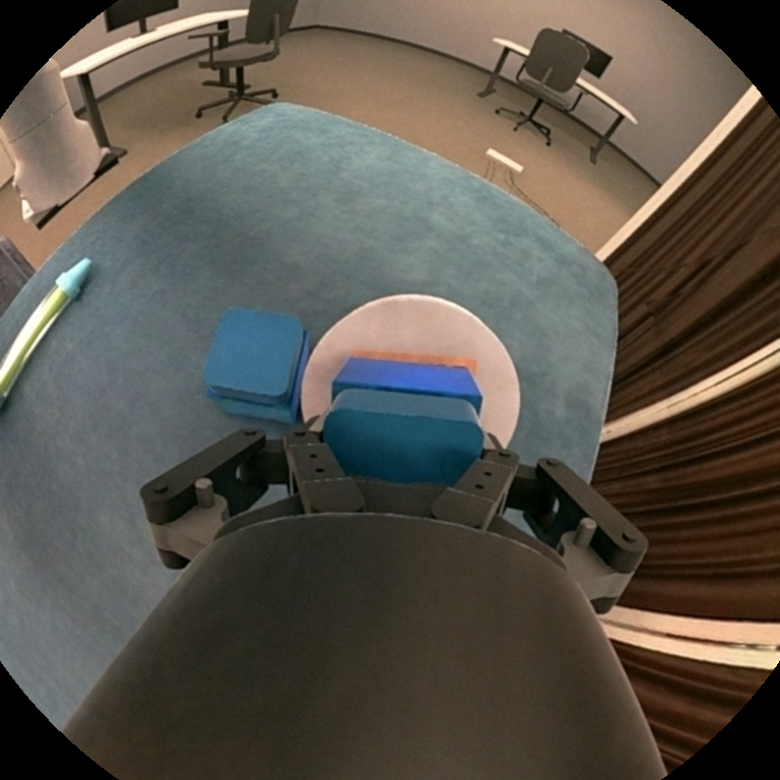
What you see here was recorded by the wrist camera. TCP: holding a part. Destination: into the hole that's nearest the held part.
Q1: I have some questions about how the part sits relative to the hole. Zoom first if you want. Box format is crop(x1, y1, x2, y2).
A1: crop(290, 300, 530, 540)
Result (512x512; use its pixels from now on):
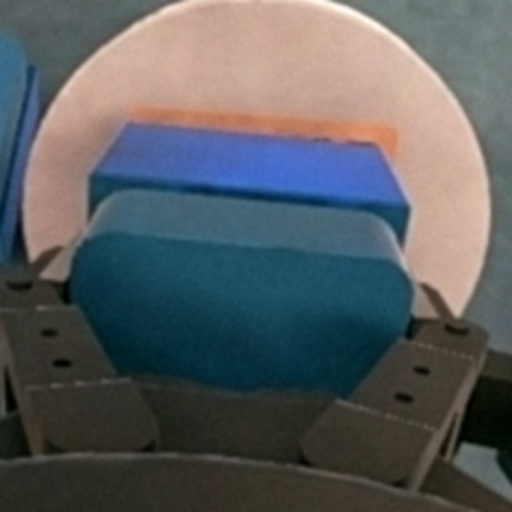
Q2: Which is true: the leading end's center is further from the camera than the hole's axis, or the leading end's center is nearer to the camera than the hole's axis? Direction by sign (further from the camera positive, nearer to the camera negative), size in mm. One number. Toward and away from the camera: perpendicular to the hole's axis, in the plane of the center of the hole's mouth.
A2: -7.2
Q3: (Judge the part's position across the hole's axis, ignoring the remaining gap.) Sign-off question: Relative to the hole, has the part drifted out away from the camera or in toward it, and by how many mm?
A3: In toward the camera, 7.2 mm
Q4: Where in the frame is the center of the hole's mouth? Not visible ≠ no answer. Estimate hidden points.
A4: [254, 239]
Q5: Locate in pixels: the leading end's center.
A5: [241, 250]
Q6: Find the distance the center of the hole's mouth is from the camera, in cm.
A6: 20.0 cm
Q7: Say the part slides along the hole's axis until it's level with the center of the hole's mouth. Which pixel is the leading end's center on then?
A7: [245, 215]
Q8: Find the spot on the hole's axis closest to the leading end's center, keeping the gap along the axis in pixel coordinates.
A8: [252, 276]
